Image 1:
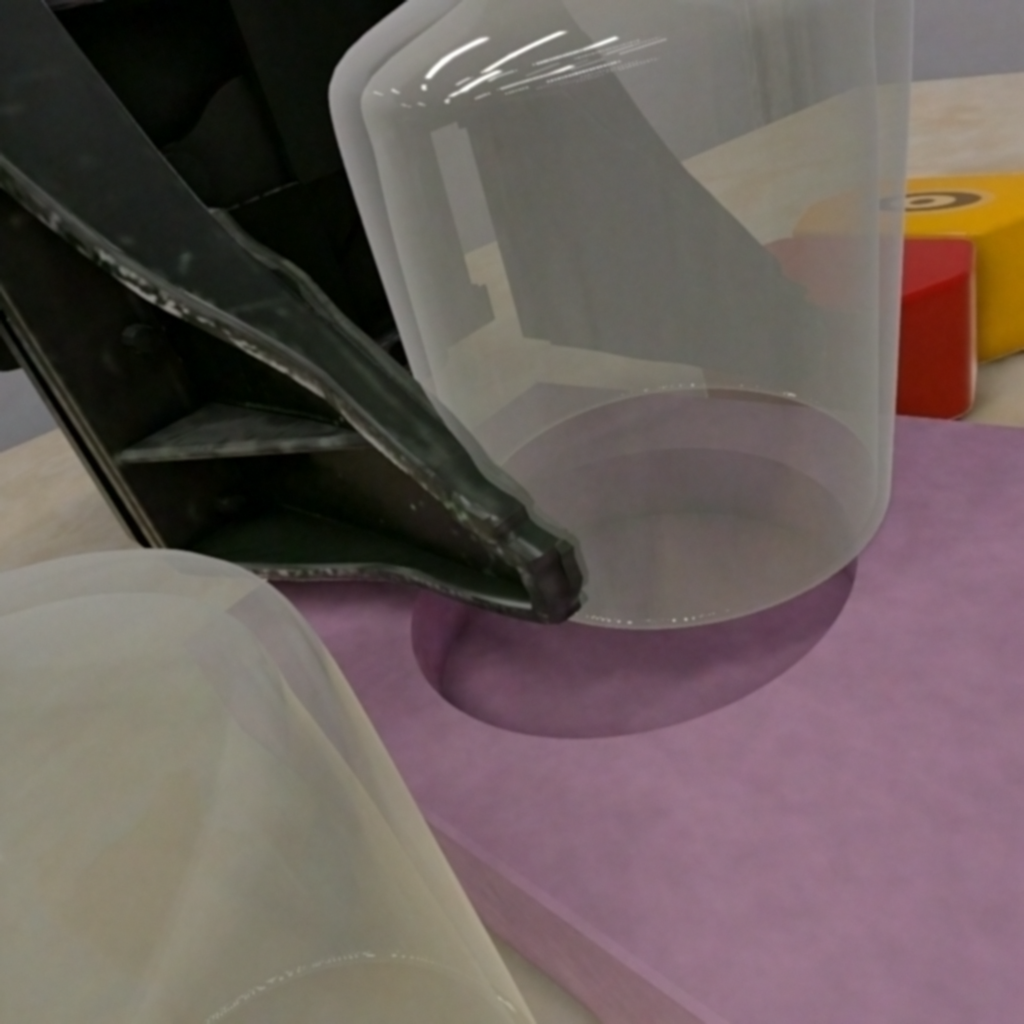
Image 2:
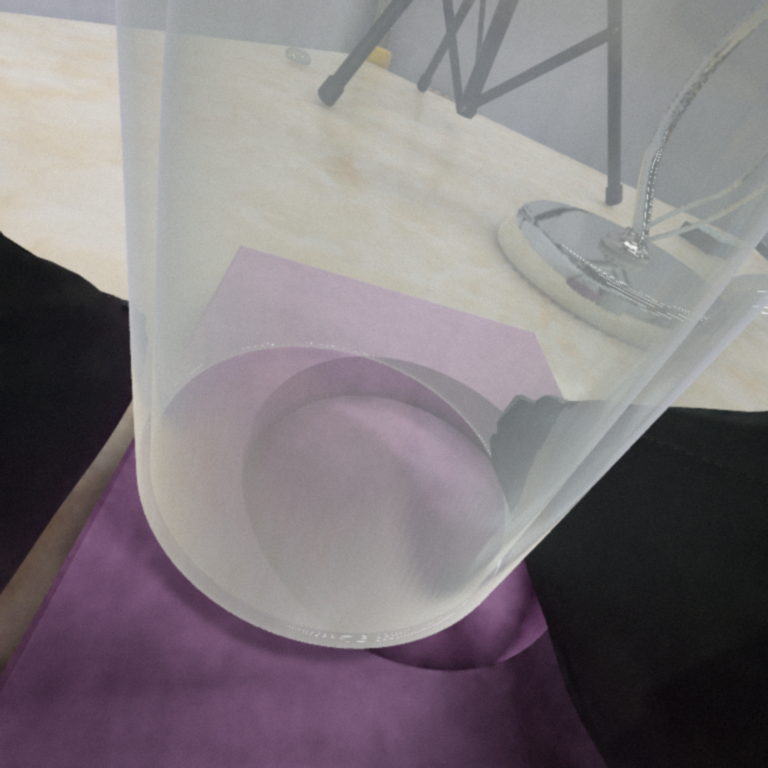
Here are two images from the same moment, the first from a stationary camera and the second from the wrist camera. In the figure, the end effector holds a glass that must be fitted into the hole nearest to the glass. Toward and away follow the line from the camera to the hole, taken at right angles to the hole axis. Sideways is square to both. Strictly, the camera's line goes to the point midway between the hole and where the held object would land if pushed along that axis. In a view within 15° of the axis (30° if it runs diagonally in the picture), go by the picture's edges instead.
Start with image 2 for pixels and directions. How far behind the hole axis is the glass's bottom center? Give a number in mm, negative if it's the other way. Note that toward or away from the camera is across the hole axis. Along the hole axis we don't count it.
-8
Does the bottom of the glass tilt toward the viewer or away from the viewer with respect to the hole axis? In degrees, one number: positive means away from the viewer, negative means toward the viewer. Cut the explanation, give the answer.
-5
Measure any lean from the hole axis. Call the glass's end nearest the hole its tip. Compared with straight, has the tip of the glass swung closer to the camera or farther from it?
closer
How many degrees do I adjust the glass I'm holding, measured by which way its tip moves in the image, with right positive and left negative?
-3°
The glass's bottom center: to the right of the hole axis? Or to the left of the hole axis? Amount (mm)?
15 mm left
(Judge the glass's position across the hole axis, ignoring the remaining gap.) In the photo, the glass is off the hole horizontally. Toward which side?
The left side
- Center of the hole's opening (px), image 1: (618, 564)
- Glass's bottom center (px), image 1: (665, 485)
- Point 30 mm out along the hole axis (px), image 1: (568, 395)
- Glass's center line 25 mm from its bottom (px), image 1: (645, 348)
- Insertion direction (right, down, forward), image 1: [0.30, 0.81, 0.50]
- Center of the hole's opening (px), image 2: (419, 471)
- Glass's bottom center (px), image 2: (345, 449)
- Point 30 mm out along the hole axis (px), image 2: (489, 365)
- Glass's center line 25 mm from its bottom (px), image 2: (387, 340)
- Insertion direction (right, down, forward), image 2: [-0.32, 0.69, 0.65]
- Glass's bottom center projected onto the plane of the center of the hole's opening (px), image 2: (340, 461)
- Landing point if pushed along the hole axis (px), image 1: (669, 504)
